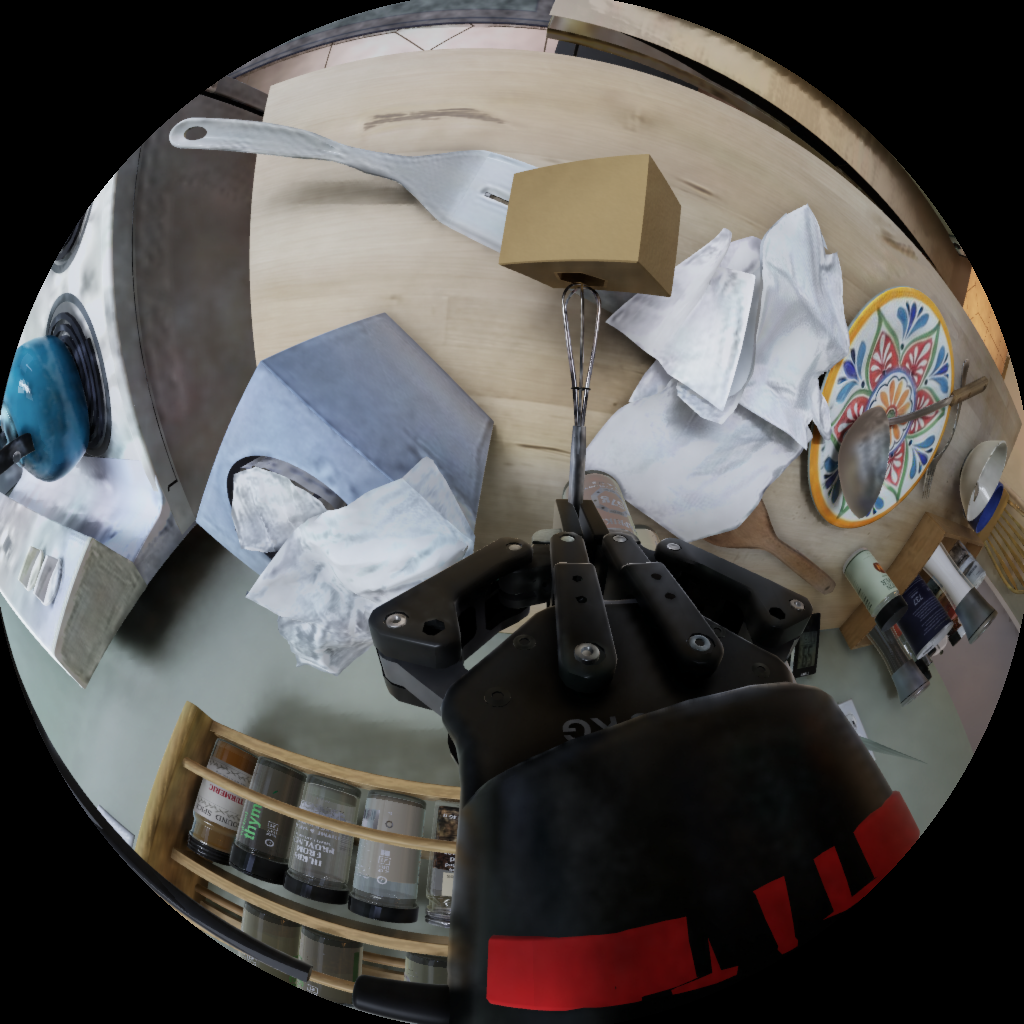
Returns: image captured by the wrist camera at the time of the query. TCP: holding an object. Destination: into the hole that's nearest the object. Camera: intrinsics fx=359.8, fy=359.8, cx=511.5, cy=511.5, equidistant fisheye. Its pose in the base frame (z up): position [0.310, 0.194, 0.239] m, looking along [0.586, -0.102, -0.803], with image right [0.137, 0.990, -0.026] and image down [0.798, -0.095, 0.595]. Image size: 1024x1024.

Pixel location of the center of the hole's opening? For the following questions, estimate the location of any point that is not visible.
[581, 279]

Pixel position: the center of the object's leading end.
[581, 282]

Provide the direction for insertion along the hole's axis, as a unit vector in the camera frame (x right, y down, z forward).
[0.14, -0.90, -0.40]

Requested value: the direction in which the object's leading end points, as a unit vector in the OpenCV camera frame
[0.02, -0.96, -0.27]

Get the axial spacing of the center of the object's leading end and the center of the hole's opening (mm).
0.6 mm

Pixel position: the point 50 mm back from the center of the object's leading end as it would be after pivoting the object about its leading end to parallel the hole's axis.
[564, 390]

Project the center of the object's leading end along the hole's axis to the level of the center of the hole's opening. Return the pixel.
[581, 281]

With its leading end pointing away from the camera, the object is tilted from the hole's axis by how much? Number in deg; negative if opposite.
7

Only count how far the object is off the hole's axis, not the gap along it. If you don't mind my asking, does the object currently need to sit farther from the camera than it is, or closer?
closer

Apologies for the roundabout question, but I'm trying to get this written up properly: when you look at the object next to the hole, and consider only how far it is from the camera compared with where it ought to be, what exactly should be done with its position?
Move it closer to the camera

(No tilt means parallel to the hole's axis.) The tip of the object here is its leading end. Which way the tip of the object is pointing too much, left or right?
It points too much to the left.

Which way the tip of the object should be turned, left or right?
It should be turned to the right.

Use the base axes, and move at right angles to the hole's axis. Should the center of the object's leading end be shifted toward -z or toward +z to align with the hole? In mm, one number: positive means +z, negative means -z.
2.6

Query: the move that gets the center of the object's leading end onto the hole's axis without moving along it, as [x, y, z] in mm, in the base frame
[-0.8, -0.5, 2.6]

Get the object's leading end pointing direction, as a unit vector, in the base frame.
[-0.92, 0.14, -0.36]

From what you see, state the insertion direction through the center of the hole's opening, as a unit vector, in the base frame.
[-0.94, 0.27, -0.22]
